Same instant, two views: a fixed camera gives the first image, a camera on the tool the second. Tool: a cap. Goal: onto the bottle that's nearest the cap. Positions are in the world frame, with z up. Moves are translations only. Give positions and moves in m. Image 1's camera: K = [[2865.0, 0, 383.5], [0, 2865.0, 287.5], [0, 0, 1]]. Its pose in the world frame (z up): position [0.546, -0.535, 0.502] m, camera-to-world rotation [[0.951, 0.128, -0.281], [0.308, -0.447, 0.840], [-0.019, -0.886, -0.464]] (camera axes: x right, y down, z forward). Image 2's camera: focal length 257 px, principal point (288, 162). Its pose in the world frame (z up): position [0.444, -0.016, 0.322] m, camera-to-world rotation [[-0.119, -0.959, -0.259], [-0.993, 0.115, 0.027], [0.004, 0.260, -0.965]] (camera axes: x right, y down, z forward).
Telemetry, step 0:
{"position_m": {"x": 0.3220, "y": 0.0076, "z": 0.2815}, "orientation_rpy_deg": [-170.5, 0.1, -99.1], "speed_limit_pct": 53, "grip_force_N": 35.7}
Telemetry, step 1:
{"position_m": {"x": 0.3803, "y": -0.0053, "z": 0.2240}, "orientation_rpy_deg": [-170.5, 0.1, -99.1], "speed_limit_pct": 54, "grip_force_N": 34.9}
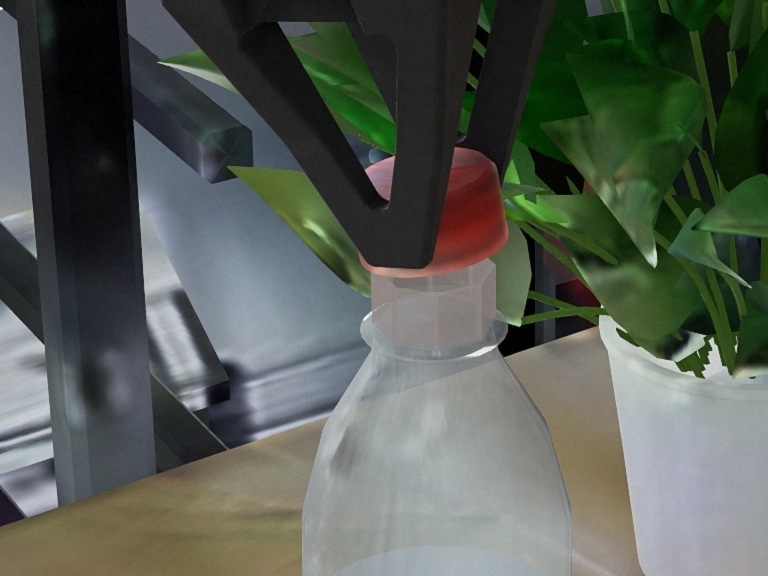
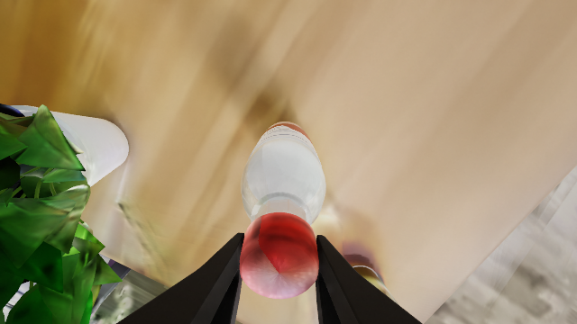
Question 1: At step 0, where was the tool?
{"x": 0.3220, "y": 0.0076, "z": 0.2815}
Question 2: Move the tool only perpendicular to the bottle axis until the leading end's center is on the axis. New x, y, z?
{"x": 0.3801, "y": -0.0051, "z": 0.2240}
